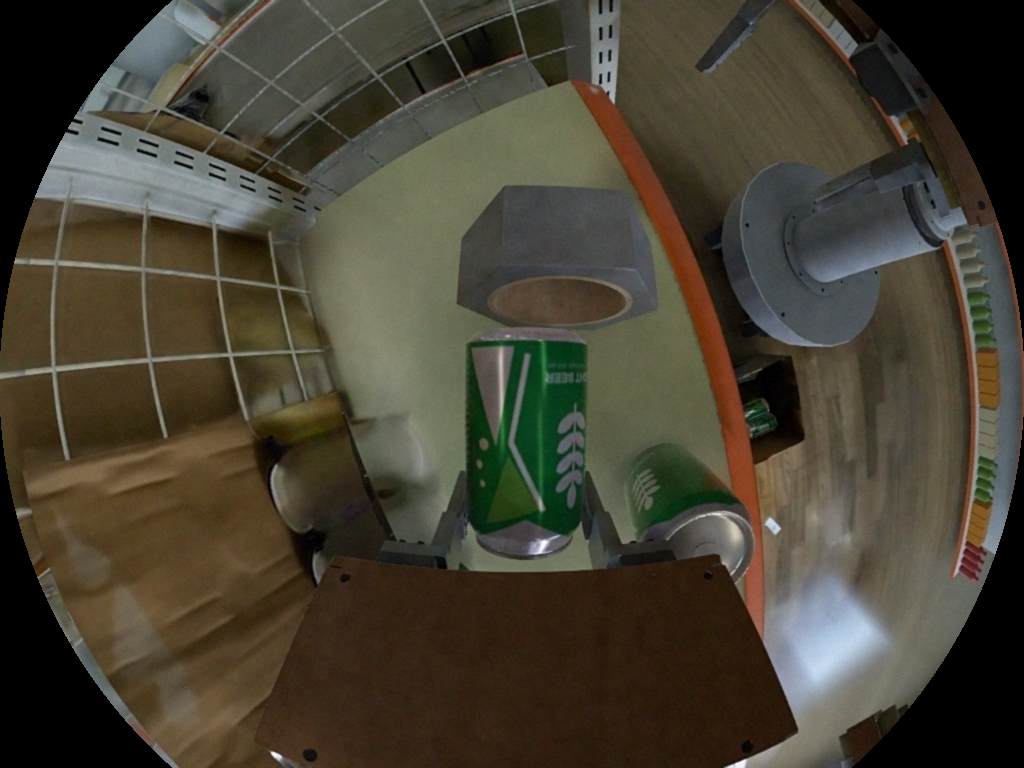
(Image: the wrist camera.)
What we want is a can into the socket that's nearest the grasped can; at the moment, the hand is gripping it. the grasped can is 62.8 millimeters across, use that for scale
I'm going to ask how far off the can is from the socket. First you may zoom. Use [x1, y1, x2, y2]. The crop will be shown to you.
[240, 190, 730, 680]
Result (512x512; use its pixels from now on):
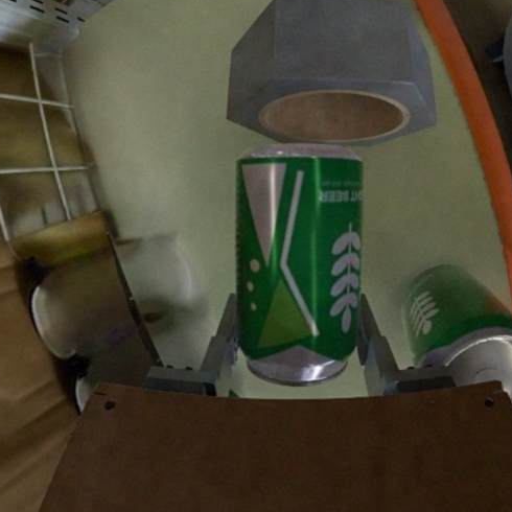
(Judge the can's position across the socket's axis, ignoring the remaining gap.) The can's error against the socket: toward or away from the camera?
Away
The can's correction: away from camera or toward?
Toward the camera.
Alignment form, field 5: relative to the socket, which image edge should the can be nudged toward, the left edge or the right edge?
Right edge
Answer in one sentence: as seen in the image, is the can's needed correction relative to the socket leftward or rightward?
Its needed correction is rightward.
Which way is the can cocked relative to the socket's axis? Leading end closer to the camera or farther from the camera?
closer
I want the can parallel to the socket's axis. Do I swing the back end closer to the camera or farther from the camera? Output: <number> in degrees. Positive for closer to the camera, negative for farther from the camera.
10
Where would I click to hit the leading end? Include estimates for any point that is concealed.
(299, 148)
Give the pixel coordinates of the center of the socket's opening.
(334, 120)
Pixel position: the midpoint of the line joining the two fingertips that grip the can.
(297, 306)
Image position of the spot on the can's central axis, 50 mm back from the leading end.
(298, 250)
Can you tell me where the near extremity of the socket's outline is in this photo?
(338, 92)
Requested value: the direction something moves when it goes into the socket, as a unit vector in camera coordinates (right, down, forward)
[0.02, -0.99, 0.12]
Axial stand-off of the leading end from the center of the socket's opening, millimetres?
11.1 mm
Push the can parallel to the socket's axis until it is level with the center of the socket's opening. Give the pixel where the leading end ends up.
(299, 127)
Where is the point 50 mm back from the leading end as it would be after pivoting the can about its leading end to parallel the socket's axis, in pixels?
(297, 252)
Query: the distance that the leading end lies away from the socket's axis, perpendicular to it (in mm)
19.3 mm
